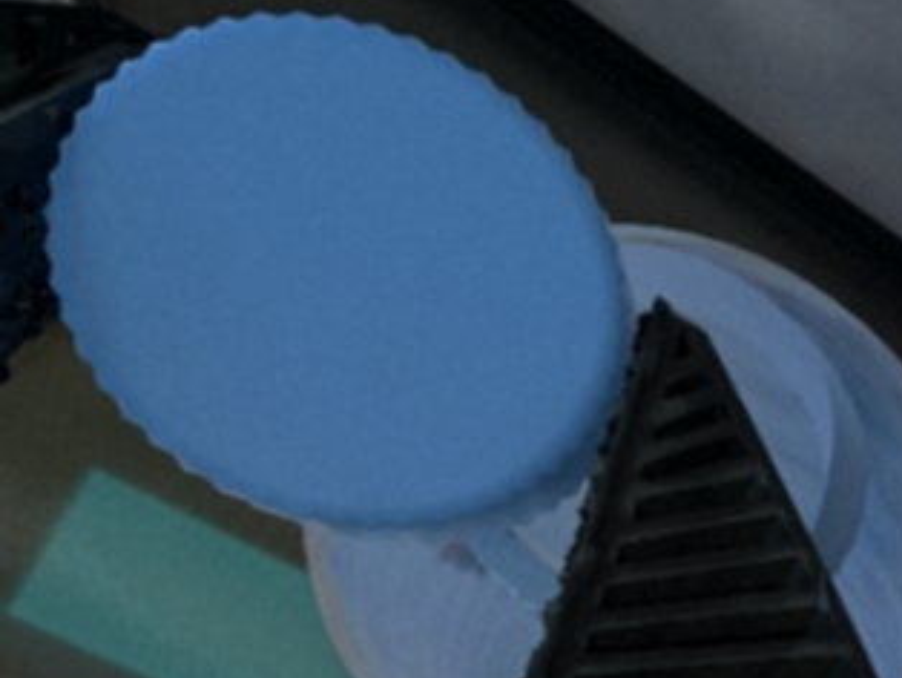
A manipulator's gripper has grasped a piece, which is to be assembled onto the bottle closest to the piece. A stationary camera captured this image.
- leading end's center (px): (392, 319)
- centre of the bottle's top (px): (655, 410)
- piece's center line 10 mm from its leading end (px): (362, 288)
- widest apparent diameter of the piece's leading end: 545 px
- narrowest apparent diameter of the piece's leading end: 444 px
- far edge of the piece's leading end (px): (319, 79)
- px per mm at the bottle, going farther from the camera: 13.6
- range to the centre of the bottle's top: 14.6 cm
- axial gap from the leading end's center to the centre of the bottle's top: 6 mm
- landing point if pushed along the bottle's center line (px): (407, 352)

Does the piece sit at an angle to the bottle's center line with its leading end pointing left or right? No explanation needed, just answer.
right

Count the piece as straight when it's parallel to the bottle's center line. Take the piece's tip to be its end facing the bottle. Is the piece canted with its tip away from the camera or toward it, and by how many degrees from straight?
Tip away from the camera, 9.9°

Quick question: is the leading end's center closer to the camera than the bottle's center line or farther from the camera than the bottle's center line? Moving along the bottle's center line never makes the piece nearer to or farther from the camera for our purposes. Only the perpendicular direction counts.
farther

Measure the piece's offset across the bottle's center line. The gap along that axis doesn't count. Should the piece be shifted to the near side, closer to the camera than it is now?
Yes
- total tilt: 10.5°
